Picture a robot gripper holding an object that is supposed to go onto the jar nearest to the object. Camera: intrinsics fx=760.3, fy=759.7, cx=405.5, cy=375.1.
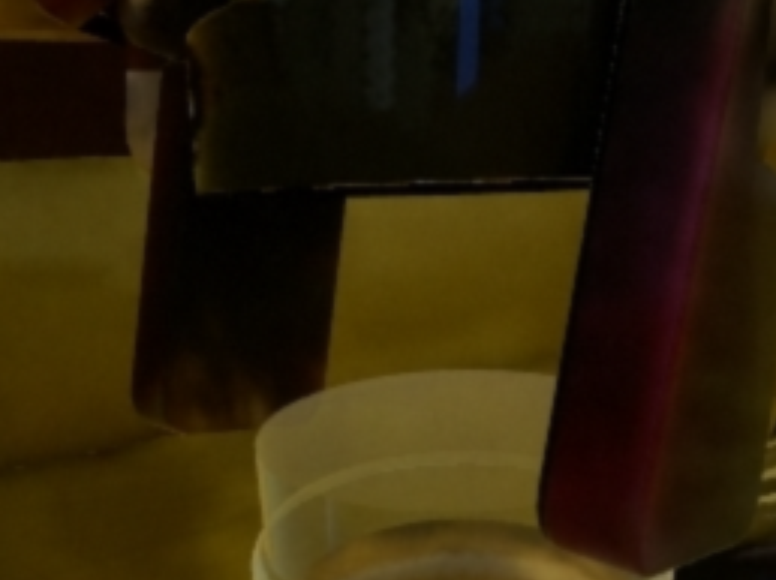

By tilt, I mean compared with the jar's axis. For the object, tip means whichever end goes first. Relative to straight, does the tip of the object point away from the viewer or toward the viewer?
toward
